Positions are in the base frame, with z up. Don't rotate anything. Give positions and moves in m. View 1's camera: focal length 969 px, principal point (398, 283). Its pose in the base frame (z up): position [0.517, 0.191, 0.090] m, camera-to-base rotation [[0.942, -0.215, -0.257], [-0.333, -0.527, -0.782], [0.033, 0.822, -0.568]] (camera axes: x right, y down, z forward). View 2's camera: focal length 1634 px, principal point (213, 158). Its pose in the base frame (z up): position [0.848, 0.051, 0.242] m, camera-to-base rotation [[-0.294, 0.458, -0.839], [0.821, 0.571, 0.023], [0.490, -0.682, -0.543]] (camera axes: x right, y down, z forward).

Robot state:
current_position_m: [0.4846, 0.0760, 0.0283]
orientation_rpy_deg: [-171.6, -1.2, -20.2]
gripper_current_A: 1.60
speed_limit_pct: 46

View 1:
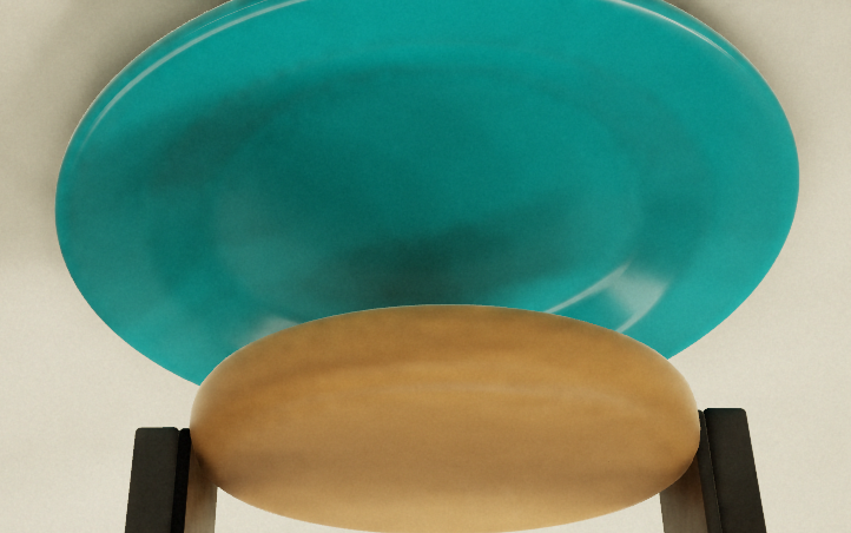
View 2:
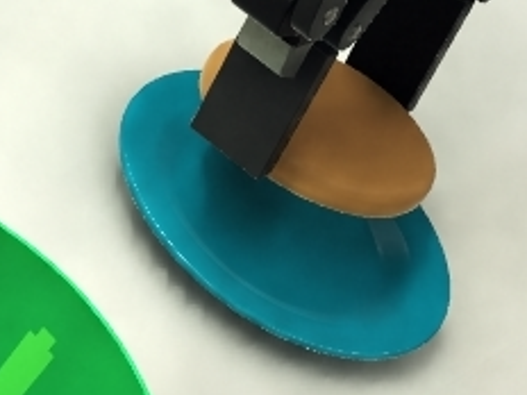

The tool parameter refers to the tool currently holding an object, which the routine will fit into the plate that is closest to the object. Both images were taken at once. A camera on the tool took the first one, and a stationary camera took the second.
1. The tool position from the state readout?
[0.4846, 0.0760, 0.0283]
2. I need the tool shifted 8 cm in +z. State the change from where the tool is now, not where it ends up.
[0.0000, 0.0000, 0.0800]
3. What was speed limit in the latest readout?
46%
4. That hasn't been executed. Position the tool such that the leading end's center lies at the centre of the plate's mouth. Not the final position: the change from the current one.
[0.0015, 0.0063, -0.0186]
